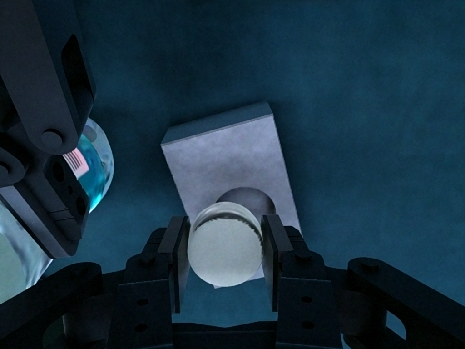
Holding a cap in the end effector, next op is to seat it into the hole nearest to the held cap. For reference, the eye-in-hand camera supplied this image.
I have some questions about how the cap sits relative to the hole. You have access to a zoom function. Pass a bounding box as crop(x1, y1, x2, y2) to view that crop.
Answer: crop(140, 120, 330, 310)
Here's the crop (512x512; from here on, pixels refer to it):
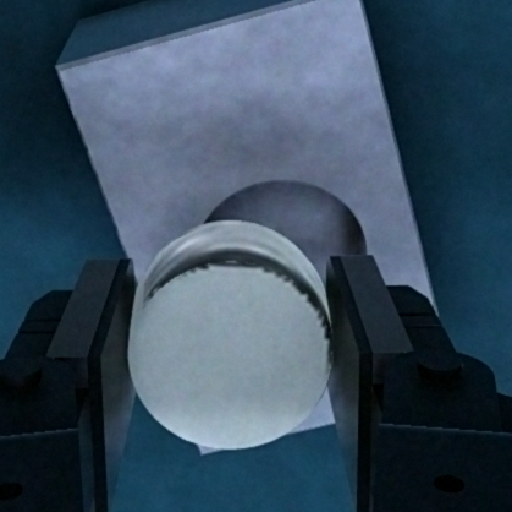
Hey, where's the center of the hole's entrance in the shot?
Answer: (280, 258)
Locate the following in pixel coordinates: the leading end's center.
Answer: (230, 308)
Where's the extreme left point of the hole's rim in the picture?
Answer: (194, 262)
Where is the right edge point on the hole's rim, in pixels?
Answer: (367, 254)
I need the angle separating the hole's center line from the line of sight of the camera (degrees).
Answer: 29 deg
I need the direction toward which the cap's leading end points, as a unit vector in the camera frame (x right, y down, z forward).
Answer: [-0.02, -0.23, 0.97]
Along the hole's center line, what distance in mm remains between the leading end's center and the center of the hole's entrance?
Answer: 29.9 mm
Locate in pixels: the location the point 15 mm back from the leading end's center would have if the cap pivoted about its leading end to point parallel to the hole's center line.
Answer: (230, 362)
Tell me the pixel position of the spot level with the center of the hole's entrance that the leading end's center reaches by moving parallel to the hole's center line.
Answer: (230, 223)
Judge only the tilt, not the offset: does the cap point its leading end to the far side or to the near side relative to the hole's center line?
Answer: far side
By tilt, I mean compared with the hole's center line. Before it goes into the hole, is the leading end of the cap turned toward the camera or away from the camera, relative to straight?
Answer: away
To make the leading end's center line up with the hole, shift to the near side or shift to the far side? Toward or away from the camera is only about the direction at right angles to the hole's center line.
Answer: far side
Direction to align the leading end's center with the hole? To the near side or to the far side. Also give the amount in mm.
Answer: far side, 8.0 mm
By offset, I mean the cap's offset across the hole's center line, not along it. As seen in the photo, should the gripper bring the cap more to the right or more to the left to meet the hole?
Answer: It should bring it more to the right.
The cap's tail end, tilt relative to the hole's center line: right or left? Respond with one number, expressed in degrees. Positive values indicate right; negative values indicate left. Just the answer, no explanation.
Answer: 1
